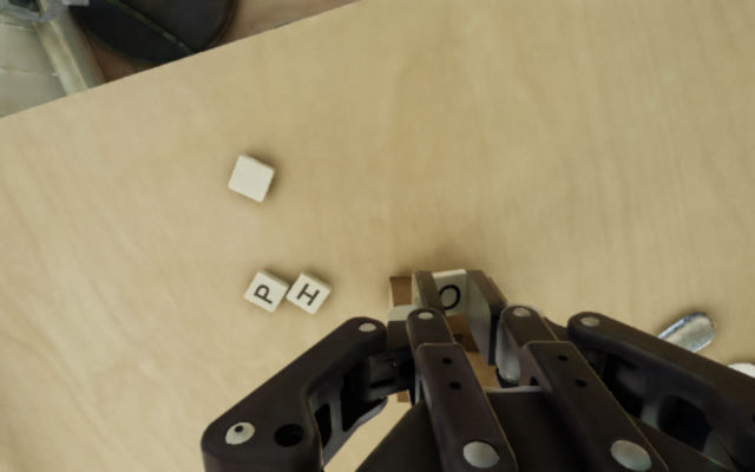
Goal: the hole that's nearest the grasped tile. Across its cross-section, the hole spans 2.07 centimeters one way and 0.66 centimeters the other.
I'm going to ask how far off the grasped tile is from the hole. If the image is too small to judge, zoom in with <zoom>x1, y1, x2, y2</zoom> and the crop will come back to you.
<zoom>380, 250, 500, 370</zoom>
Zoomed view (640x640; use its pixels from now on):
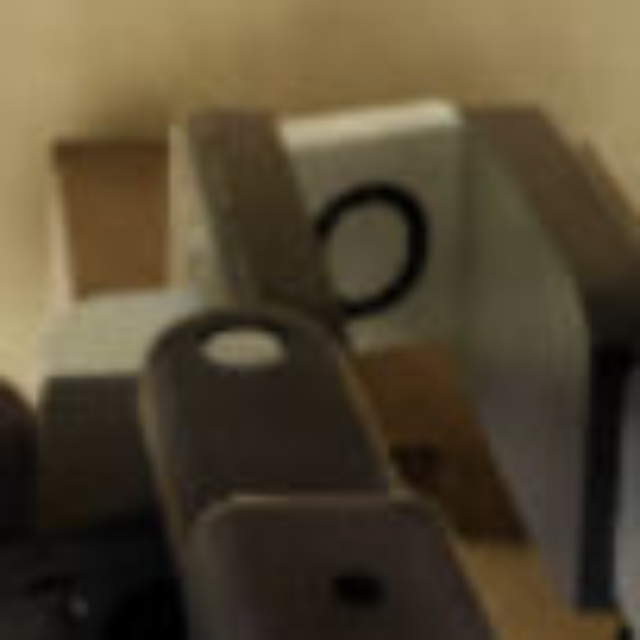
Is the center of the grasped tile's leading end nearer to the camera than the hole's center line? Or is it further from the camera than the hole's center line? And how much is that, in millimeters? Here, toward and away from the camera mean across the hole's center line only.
4.6 mm further
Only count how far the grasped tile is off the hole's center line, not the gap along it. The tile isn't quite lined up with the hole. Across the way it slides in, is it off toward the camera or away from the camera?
away
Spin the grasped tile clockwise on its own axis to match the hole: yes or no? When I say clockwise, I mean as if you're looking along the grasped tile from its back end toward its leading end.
yes
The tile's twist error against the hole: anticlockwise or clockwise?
The twist error is anticlockwise.
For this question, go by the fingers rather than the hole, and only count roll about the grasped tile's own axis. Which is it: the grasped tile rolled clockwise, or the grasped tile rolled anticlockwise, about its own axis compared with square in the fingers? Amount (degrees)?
17 degrees anticlockwise
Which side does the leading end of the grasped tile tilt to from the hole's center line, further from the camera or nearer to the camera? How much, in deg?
1 degree further
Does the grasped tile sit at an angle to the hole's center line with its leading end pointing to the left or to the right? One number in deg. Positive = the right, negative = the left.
1
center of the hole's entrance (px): [320, 467]
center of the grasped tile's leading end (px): [345, 343]
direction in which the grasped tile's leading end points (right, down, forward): [0.01, 0.95, 0.30]
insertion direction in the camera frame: [-0.01, 0.96, 0.29]
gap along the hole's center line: 8.6 mm
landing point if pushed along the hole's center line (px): [339, 439]
